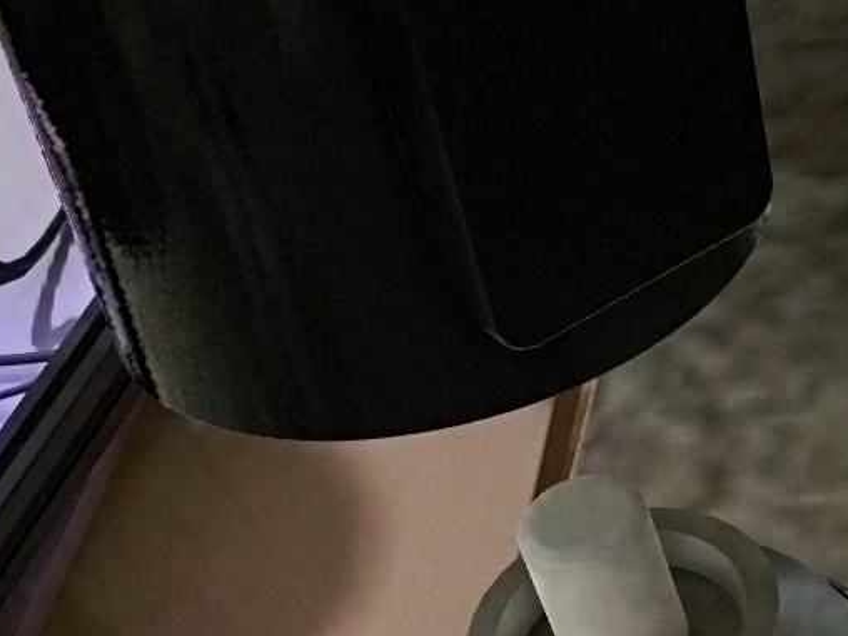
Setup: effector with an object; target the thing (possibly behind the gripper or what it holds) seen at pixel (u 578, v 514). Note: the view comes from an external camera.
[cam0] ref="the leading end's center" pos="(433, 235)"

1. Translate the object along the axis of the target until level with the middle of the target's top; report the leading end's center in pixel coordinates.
(550, 534)
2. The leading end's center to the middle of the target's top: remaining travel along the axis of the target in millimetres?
33.2 mm
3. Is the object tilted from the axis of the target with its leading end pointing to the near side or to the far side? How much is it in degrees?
Near side, 2°
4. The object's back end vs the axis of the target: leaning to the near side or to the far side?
Far side
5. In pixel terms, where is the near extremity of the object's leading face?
(500, 416)
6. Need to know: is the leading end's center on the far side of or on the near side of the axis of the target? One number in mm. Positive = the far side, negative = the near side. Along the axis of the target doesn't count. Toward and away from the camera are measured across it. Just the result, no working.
-1.2
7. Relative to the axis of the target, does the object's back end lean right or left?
Right
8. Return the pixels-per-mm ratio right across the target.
11.3
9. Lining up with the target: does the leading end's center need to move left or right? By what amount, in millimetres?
Right, 3.0 mm
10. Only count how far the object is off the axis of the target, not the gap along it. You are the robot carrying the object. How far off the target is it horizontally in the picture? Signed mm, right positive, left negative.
-3.0 mm
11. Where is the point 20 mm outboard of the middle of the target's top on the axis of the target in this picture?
(514, 342)
